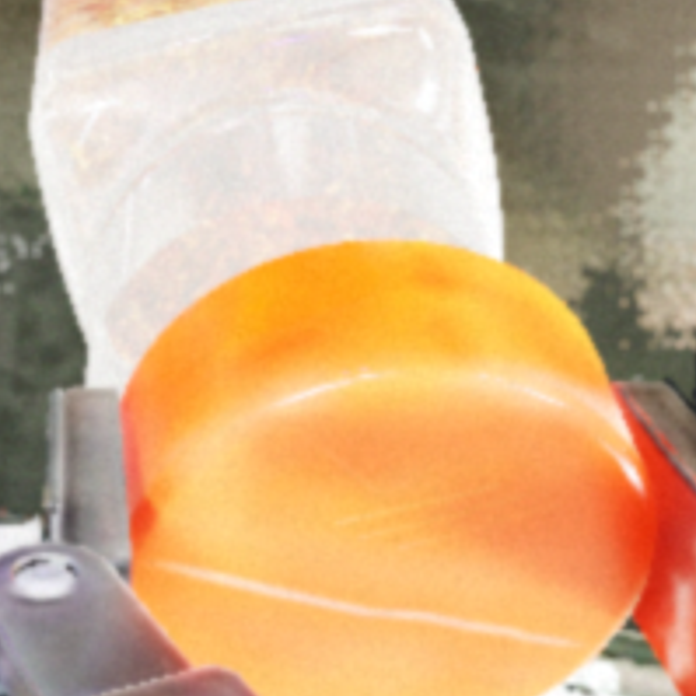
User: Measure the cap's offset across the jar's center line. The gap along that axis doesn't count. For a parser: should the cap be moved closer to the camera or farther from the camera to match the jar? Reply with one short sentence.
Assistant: It should be moved closer to the camera.
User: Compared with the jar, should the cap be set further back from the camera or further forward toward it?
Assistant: Further forward
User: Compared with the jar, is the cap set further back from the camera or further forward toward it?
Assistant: Further back
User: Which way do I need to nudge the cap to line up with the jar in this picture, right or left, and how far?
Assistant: Left, 4.8 mm
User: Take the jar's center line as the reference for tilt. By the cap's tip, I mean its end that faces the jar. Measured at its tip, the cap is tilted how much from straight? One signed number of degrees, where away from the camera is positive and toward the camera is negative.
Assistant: -3.9°
